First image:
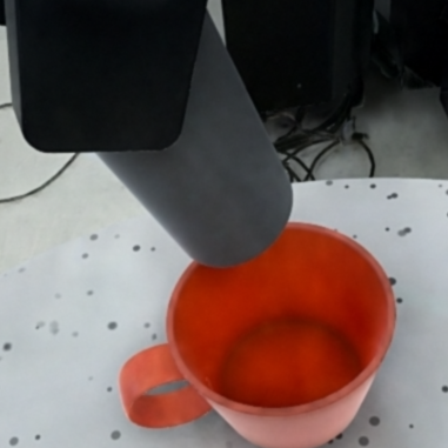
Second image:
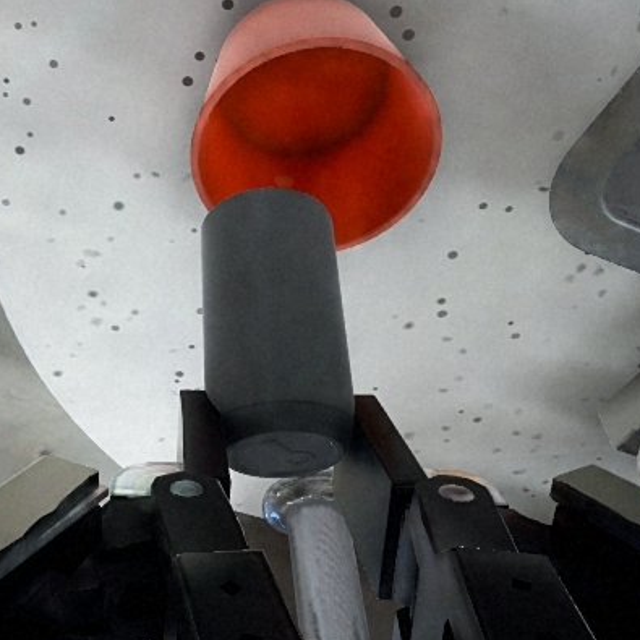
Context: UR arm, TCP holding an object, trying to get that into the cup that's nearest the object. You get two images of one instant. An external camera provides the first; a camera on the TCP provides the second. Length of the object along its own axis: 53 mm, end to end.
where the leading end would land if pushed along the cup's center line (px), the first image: [249, 278]
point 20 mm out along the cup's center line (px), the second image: [323, 209]
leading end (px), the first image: [236, 215]
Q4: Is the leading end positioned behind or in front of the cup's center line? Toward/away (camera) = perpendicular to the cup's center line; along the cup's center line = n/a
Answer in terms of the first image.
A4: behind
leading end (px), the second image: [265, 223]
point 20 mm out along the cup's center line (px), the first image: [270, 256]
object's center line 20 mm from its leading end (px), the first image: [195, 155]
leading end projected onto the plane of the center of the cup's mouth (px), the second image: [260, 166]
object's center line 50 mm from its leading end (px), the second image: [281, 439]
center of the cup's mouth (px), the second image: [314, 158]
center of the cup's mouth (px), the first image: [278, 310]
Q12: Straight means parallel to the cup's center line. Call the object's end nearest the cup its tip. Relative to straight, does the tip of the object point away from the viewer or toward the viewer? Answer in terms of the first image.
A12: away
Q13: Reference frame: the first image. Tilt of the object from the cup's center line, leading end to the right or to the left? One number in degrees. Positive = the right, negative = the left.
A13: +15
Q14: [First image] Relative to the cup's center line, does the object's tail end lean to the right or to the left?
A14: left
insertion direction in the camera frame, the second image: [0.03, -0.69, 0.72]
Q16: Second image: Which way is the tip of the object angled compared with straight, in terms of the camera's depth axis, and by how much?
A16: Toward the camera, 16°
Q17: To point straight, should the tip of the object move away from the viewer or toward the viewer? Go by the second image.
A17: away
